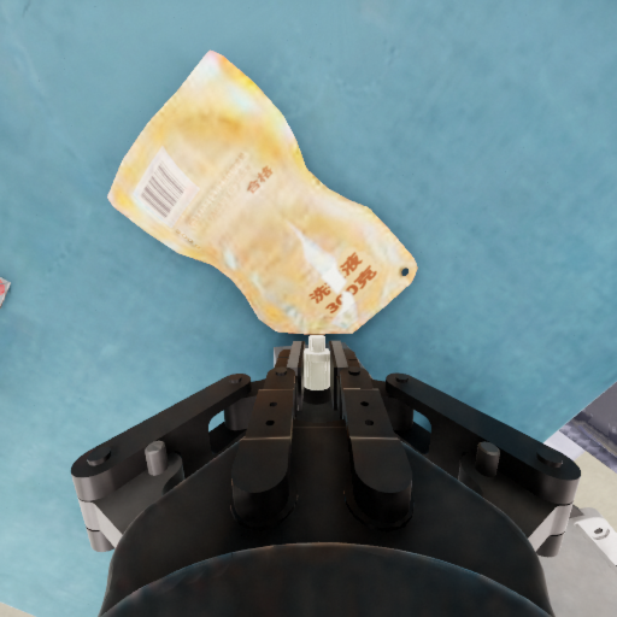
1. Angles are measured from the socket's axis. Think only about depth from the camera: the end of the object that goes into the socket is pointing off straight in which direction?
Toward the camera
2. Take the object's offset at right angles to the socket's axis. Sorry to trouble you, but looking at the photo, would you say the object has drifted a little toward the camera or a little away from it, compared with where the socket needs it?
away
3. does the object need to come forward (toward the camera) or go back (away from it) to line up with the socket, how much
forward, 2 mm
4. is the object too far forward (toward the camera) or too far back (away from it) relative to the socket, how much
too far back, 2 mm
